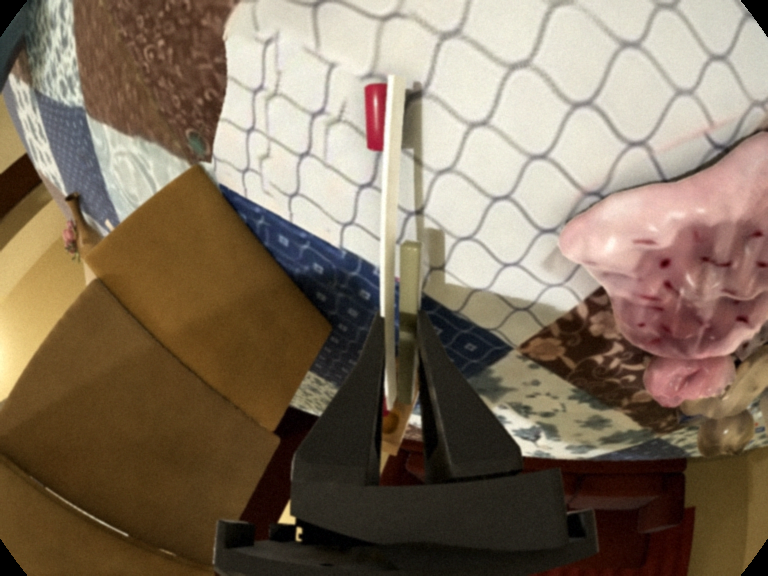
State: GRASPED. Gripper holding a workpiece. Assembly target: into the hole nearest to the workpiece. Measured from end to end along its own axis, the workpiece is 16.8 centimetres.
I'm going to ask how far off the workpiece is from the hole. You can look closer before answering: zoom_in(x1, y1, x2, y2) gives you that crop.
zoom_in(320, 380, 420, 480)
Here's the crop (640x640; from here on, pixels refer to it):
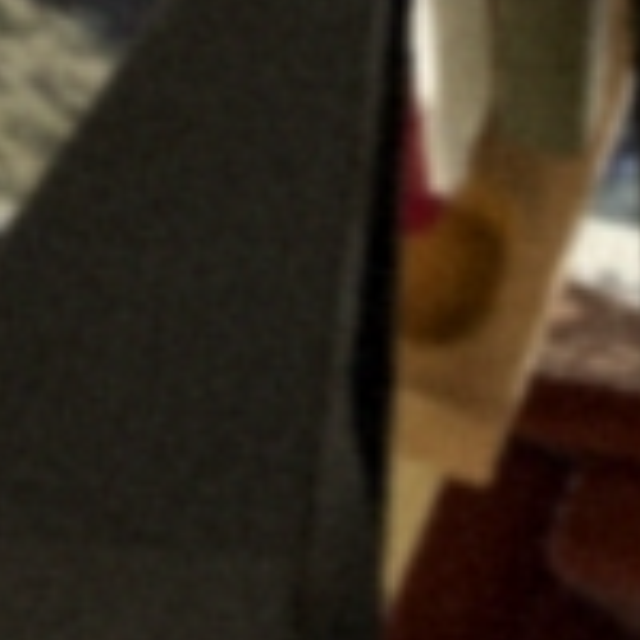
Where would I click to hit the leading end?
[400, 182]
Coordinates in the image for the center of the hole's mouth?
[427, 255]
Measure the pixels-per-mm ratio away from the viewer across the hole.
8.9
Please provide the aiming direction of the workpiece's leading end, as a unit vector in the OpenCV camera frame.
[0.01, 0.83, 0.56]
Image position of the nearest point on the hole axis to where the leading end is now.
[430, 179]
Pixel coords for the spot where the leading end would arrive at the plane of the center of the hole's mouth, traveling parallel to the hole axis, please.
[400, 258]
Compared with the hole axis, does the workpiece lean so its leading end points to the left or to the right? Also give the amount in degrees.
Can't tell exactly from this view: somewhere between 7 deg left and 31 deg right. I'd look again from closer, or from another side.
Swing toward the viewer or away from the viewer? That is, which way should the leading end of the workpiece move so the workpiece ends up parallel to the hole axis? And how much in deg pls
Unclear from this view: somewhere between 7 deg away and 45 deg away. I'd look again from closer, or from another side.
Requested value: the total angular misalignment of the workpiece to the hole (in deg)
14
